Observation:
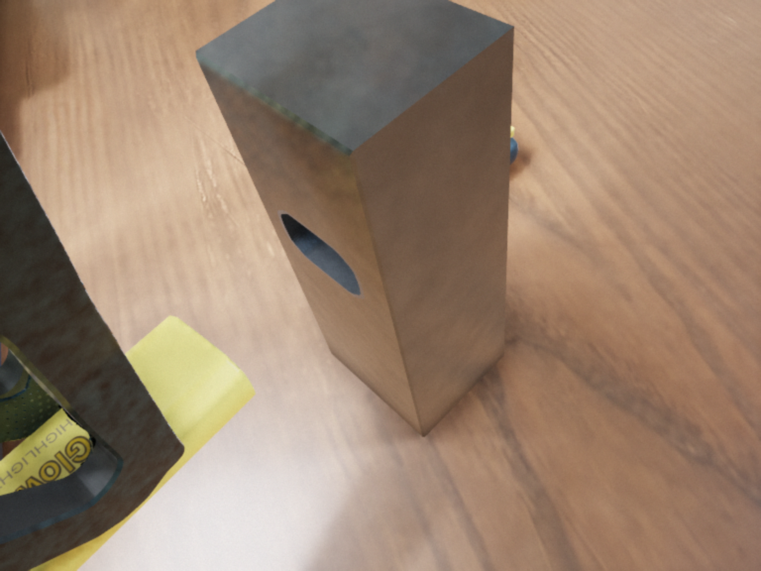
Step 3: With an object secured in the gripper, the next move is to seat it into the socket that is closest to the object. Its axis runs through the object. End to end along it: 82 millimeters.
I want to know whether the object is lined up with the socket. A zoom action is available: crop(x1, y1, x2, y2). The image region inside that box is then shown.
crop(60, 70, 480, 490)
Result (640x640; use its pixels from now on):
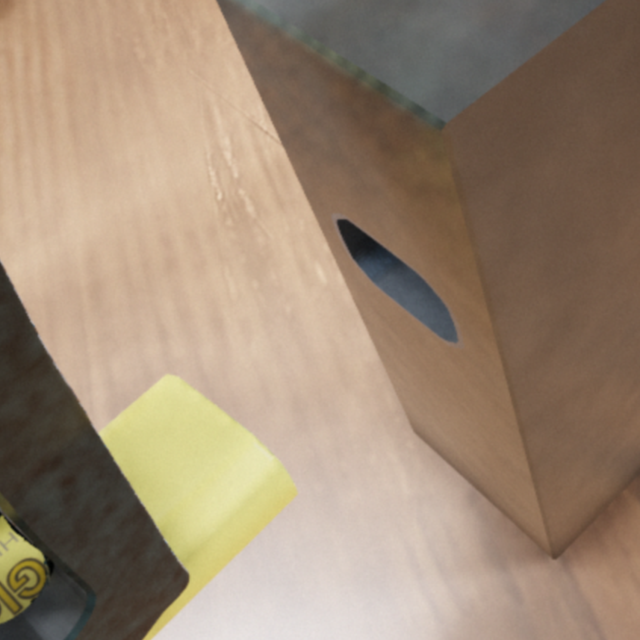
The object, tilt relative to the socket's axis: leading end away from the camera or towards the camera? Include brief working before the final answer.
If it were straight, the object would be seen about 88° from end-on
It's seen about 80° from end-on
Its rear end leans 88 - 80 = 8° towards the camera, so its leading end points away from the camera
So: away
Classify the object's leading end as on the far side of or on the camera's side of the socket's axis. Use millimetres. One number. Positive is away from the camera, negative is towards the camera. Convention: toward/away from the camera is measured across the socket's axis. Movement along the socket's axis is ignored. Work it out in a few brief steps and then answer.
Leading end at (232, 432), socket at (395, 280)
Gap along the axis ≈ 32.0 mm
Pushed straight in, it lands at (413, 281)
Its miss has a component of 13.3 px towards the camera
Scale that way ≈ 1.89 px/mm
Offset = 13.3 / 1.89 = 7.0 mm
So: -7.0
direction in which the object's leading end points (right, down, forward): [0.63, -0.64, 0.43]
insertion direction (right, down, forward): [0.71, -0.63, 0.31]
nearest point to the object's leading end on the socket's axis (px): (222, 423)
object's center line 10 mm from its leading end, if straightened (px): (169, 484)
